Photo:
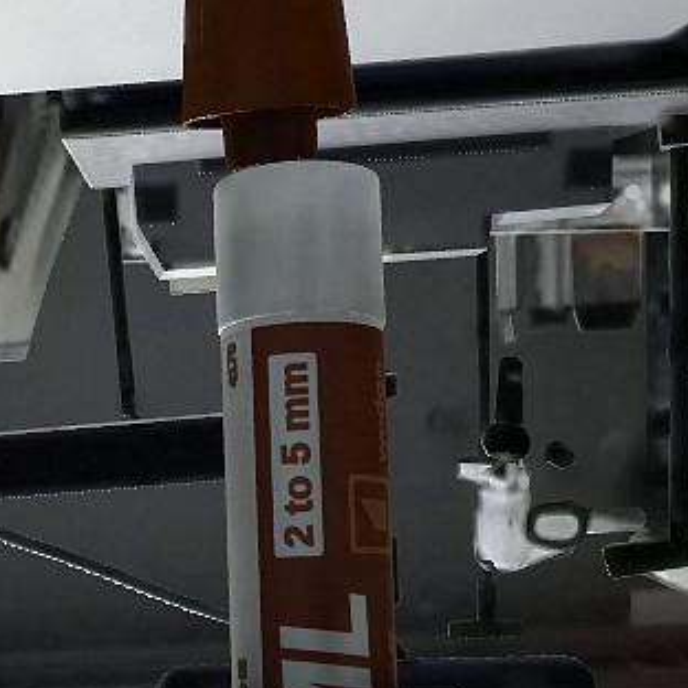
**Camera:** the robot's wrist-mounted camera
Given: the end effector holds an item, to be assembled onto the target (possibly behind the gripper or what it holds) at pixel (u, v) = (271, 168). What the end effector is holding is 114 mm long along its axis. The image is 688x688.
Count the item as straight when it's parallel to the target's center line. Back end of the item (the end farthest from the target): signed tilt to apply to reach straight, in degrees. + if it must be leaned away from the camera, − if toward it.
13°

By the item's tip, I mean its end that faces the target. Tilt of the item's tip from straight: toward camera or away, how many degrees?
Away, 13°

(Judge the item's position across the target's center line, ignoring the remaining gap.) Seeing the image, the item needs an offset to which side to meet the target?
The left

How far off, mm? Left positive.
-2 mm
